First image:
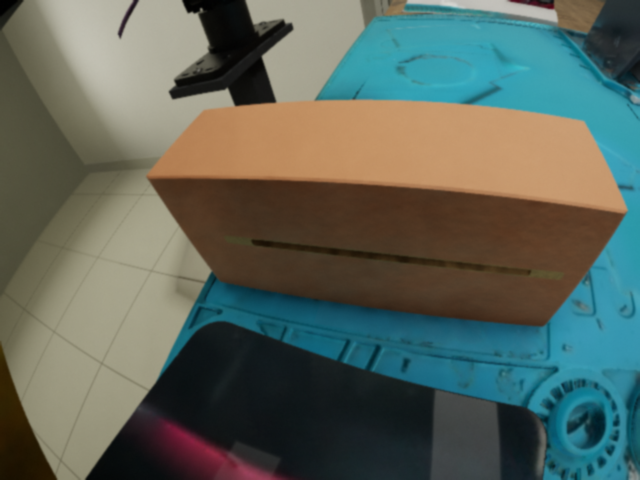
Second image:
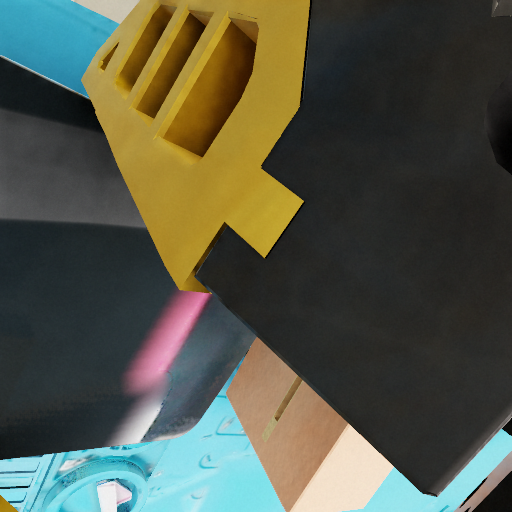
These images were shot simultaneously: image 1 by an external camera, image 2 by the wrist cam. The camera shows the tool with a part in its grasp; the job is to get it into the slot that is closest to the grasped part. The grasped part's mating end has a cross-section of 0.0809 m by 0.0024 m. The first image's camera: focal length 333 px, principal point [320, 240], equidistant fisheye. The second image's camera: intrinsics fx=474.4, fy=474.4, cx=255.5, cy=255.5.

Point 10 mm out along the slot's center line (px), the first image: [378, 288]
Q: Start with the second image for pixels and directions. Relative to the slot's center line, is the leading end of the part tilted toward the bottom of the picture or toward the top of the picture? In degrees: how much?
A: 1° up
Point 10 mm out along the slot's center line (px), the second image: [307, 326]
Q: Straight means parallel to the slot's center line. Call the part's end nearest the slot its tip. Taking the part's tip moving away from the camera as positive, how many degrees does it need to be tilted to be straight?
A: -14°
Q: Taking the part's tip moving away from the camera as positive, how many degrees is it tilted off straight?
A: 14°
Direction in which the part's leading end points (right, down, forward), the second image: [0.64, 0.19, 0.74]
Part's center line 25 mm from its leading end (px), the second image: [192, 328]
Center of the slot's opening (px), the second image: [329, 329]
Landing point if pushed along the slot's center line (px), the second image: [337, 346]
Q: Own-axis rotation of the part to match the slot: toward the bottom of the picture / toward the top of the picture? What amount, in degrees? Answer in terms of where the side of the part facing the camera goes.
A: 1° up
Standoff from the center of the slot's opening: 3.33 cm
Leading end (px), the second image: [256, 334]
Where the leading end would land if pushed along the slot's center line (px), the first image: [391, 242]
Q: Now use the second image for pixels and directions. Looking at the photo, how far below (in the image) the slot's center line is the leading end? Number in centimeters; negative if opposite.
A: +0.51
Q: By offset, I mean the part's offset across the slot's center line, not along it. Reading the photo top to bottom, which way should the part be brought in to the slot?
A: Toward the top
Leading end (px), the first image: [364, 369]
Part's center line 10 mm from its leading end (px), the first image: [346, 411]
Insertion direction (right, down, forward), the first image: [0.27, -0.77, 0.57]
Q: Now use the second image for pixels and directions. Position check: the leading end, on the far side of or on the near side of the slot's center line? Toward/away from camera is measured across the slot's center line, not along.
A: Near side
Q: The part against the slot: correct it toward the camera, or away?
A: away
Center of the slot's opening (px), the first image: [384, 257]
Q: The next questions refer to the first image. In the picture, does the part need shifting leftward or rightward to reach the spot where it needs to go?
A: It needs shifting leftward.
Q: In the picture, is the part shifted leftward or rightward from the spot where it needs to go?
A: It's shifted rightward.
